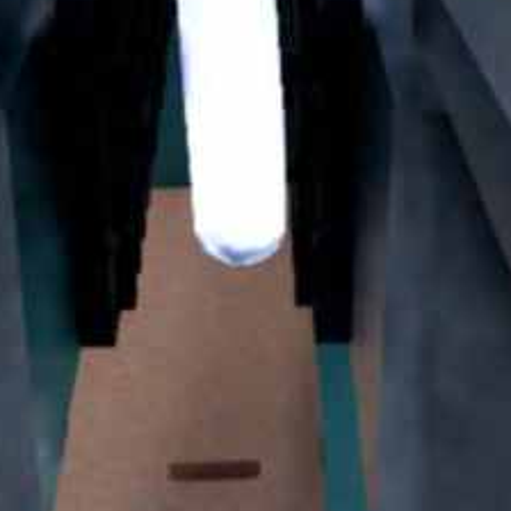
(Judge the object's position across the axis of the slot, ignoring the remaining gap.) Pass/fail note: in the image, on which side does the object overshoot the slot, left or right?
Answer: Right
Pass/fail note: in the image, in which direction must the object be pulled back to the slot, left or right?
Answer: Left
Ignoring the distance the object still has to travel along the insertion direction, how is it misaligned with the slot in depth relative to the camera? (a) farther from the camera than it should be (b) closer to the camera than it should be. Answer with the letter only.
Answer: a
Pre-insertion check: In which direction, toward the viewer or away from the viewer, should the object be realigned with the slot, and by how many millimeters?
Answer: Toward the viewer, 2.2 mm
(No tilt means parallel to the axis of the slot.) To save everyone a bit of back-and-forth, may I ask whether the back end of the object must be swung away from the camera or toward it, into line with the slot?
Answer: Away
